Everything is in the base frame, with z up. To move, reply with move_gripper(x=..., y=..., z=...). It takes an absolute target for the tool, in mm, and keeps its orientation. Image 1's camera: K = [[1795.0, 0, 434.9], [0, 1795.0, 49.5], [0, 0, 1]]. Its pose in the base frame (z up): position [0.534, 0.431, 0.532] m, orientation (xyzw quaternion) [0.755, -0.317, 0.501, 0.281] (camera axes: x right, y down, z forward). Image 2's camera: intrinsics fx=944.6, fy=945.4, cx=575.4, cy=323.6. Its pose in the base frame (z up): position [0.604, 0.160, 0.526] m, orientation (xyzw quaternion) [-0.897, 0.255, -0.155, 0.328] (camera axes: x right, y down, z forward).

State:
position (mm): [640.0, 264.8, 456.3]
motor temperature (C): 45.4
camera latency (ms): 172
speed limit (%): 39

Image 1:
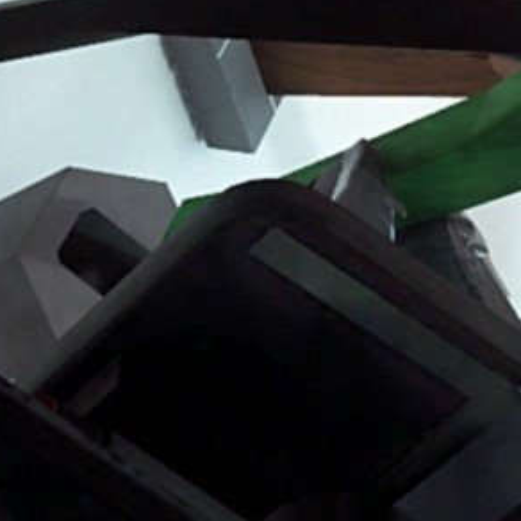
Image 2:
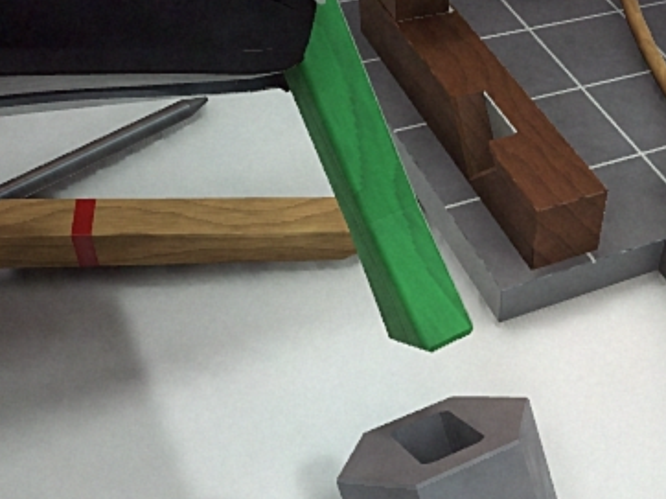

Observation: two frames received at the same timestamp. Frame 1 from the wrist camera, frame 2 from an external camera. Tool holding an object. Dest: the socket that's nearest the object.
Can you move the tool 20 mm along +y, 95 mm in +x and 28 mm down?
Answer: move_gripper(x=735.0, y=284.8, z=428.3)
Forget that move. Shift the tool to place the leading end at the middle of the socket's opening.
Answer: move_gripper(x=637.8, y=259.7, z=440.3)
